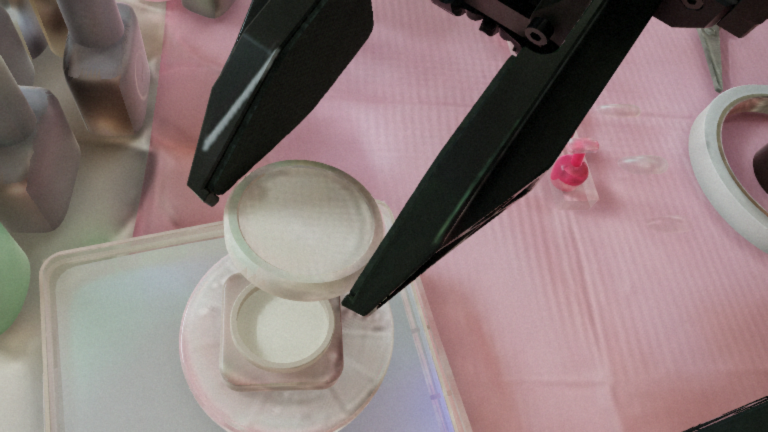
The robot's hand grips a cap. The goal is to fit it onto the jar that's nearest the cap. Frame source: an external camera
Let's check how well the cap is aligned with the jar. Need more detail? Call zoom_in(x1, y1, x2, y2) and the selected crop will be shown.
zoom_in(180, 80, 480, 380)
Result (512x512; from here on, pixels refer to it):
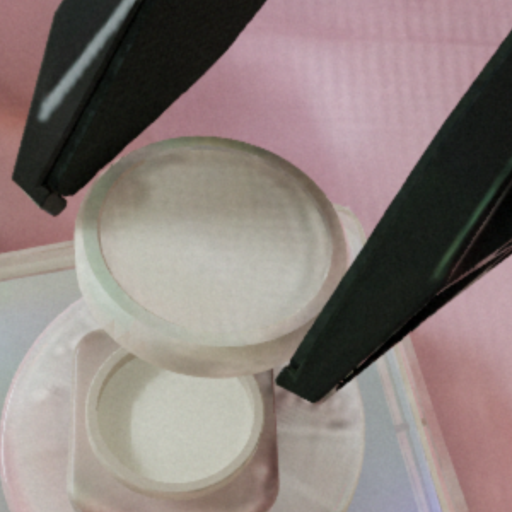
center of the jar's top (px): (175, 409)
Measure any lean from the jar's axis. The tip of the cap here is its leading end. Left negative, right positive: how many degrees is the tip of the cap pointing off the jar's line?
-3°
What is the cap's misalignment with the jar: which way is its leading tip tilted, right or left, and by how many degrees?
Left, 3 degrees
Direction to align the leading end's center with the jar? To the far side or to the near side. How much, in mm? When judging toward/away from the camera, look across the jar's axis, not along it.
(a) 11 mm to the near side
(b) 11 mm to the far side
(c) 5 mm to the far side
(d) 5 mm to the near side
d
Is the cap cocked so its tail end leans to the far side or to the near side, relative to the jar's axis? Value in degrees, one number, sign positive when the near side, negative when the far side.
-4
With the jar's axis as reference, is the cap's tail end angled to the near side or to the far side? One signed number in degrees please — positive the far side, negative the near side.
4
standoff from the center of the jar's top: 36 mm
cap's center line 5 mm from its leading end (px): (215, 240)
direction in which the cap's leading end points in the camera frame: [-0.22, 0.55, 0.80]
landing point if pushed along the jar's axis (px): (198, 376)
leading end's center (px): (210, 263)
